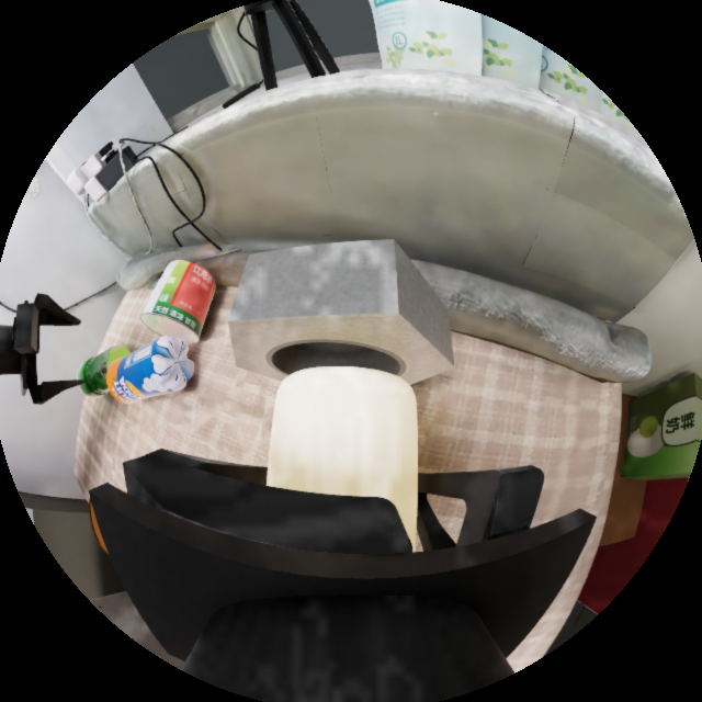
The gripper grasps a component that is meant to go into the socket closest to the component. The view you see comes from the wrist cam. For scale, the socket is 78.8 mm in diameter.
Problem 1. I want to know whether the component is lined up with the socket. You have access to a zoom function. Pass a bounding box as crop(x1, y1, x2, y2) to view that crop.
crop(190, 210, 550, 570)
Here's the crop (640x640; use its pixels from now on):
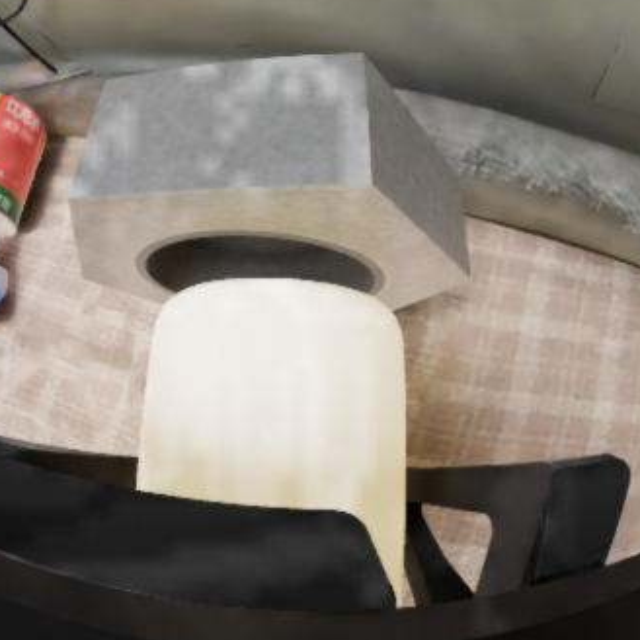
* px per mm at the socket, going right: 2.9
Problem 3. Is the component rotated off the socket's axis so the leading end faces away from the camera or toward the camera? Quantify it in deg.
away, 2°
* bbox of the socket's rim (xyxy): [145, 235, 375, 311]
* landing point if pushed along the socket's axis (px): (282, 268)
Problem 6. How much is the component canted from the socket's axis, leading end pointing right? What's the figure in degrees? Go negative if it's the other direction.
0
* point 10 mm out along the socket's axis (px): (257, 310)
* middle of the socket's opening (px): (259, 282)
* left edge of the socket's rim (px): (148, 274)
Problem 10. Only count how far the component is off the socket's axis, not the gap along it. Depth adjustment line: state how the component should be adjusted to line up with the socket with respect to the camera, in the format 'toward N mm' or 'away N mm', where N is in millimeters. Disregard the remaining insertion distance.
away 15.7 mm
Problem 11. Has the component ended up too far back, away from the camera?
No
